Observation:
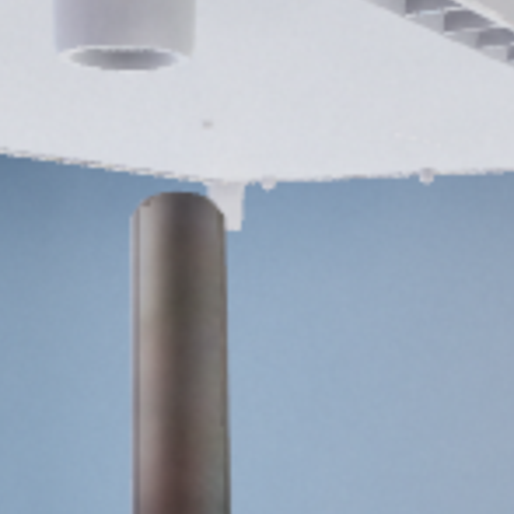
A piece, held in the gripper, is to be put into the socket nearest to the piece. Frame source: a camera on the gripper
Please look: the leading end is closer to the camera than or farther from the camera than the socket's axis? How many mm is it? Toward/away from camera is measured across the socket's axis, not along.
Hard to tell from this view: probably between 9.0 mm closer and 2.0 mm farther. A closer look or another angle would help.
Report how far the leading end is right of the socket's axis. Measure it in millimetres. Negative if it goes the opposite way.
8.1
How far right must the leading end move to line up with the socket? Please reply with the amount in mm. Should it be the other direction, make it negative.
-8.1
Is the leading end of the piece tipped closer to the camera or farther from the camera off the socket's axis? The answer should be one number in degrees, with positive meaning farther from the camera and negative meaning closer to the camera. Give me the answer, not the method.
13
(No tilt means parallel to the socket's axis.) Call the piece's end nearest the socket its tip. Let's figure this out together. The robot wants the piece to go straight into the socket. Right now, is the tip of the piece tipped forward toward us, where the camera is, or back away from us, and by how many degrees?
Back away from us, 13 degrees.
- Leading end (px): [178, 201]
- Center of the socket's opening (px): [124, 59]
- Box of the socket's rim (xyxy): [71, 48, 176, 69]
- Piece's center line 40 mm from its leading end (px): [171, 475]
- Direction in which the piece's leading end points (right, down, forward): [0.02, -1.00, 0.06]
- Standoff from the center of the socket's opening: 19.6 mm
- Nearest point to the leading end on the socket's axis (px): [122, 200]
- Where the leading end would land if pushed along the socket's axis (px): [180, 60]
